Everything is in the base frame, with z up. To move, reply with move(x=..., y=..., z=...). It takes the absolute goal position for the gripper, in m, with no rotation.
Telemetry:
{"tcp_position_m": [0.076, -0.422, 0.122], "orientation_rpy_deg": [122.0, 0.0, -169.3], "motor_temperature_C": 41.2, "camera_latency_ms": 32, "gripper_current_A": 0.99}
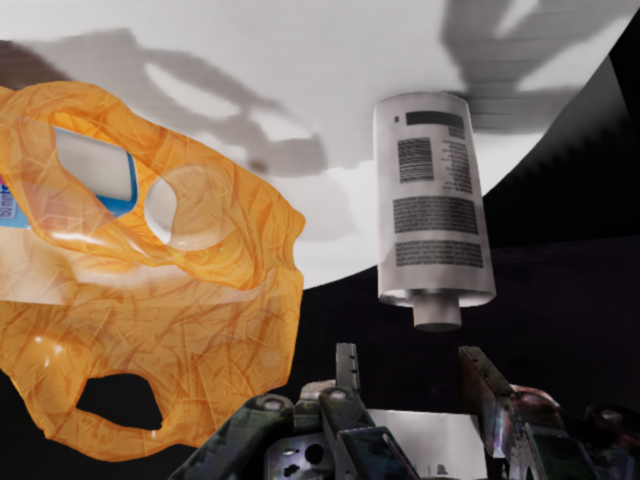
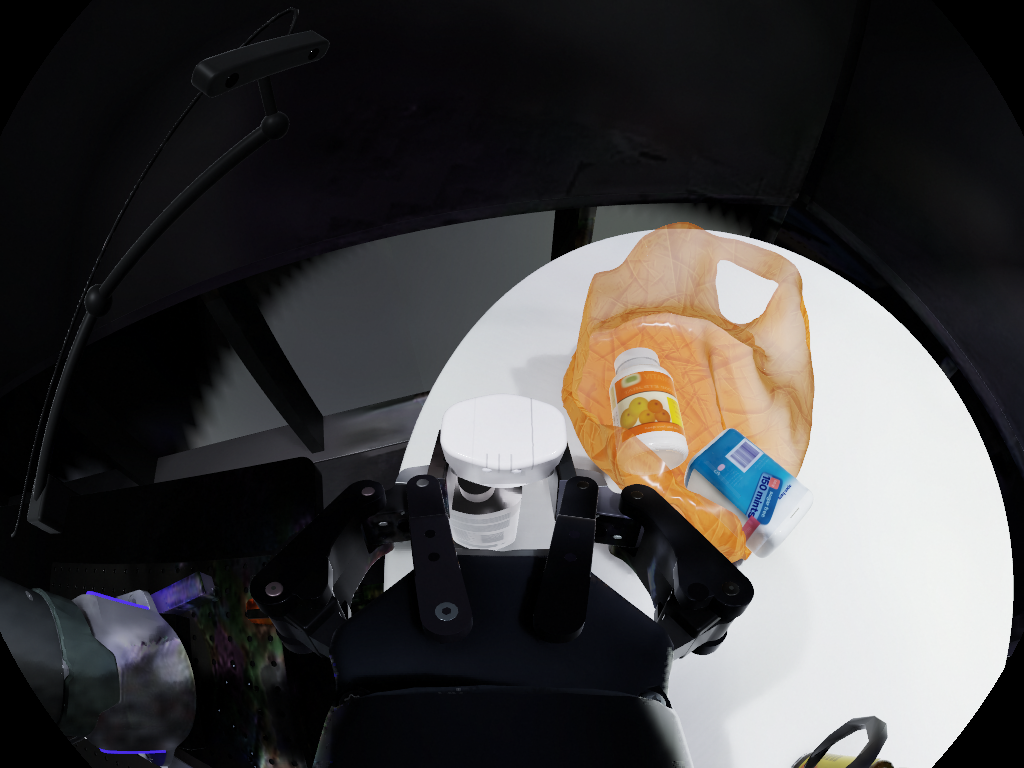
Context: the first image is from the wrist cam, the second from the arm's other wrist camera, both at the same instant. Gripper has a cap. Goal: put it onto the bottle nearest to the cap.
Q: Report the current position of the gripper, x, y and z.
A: [0.076, -0.422, 0.122]
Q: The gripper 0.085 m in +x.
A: move(x=0.161, y=-0.422, z=0.122)
